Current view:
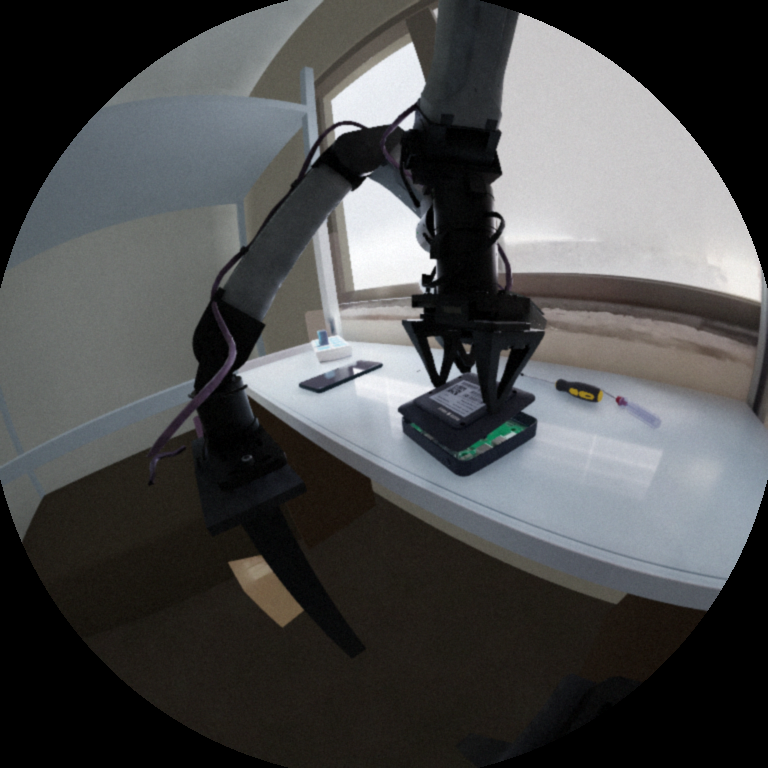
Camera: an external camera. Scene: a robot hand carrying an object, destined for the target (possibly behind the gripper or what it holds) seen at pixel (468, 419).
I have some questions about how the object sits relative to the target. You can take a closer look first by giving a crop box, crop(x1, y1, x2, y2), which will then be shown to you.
crop(370, 310, 590, 530)
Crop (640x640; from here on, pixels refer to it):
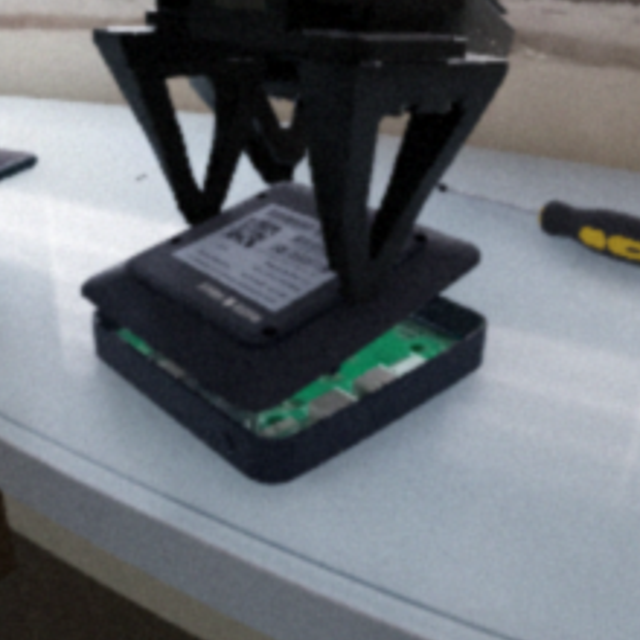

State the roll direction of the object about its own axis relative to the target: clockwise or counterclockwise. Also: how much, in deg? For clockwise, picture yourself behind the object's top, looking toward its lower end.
clockwise, 1°

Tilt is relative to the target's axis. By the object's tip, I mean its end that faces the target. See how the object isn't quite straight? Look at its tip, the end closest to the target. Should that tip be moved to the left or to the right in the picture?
Left

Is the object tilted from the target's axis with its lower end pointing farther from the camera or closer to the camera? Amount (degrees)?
farther, 6°

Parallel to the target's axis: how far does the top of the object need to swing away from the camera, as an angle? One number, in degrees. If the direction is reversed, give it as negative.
6

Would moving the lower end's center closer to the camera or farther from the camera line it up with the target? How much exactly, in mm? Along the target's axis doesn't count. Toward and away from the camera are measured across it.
farther, 3.3 mm

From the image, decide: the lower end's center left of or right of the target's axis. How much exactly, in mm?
left, 4.1 mm

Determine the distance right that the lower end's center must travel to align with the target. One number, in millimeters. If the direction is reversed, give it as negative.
4.1

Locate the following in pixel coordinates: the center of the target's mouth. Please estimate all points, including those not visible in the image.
x=287, y=317

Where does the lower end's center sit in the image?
x=276, y=281

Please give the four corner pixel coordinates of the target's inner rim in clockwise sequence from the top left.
x=86, y=311, x=295, y=236, x=493, y=319, x=271, y=446

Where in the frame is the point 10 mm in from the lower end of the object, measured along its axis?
x=272, y=256

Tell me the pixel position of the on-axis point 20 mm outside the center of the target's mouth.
x=287, y=267

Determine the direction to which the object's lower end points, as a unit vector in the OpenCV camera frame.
[0.26, 0.88, 0.39]

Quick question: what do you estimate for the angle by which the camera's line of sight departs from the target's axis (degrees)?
62°

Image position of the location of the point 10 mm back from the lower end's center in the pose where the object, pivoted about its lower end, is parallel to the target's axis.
x=276, y=254

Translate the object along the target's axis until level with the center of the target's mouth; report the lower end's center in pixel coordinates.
x=276, y=322
